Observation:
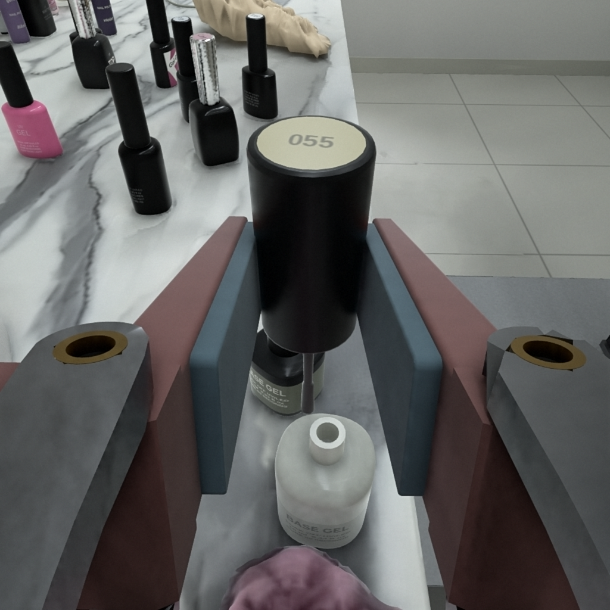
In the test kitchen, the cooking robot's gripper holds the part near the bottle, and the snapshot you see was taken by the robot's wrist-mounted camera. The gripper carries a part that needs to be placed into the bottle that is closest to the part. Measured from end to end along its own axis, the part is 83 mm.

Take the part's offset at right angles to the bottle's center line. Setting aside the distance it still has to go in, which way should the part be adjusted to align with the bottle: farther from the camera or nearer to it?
Farther
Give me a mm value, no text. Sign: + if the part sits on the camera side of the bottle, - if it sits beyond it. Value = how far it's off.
0.8
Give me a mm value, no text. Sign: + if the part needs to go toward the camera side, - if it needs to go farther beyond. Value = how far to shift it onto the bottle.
-0.8
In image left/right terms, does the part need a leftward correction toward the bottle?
No
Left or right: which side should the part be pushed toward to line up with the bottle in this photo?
right
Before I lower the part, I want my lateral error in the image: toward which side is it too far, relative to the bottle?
The left.
